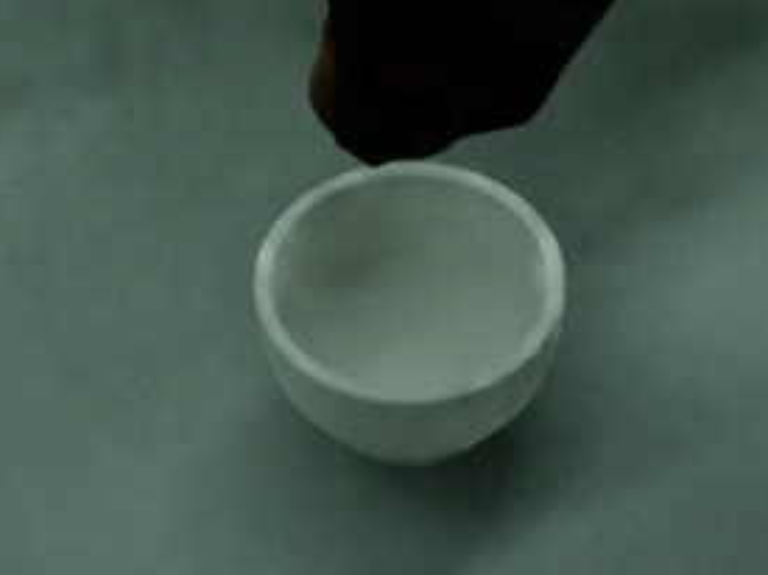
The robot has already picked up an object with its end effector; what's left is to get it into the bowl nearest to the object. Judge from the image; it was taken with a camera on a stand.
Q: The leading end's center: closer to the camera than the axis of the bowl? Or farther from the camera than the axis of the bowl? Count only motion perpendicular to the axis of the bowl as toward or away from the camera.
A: closer

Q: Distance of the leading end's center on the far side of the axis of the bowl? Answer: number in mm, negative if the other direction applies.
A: -24.5

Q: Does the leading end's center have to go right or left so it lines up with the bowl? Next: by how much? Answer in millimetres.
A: 5.3 mm right

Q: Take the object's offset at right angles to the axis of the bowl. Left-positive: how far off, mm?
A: 5.3 mm

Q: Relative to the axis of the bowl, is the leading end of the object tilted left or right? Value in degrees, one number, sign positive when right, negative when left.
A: -13

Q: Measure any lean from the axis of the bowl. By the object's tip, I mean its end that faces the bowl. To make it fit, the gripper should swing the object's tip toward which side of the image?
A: Right

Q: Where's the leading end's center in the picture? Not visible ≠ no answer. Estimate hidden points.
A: (388, 102)

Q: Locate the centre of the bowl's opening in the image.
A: (409, 278)

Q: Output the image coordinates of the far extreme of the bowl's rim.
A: (407, 172)

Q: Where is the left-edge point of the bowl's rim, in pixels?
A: (270, 281)

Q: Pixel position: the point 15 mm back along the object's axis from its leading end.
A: (398, 66)

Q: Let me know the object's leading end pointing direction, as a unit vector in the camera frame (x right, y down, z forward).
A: [-0.18, 0.68, 0.71]

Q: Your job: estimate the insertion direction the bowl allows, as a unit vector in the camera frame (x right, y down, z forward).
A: [0.04, 0.65, 0.76]

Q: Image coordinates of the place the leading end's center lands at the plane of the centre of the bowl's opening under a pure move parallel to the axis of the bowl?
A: (394, 340)

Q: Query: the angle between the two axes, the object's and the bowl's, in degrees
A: 13
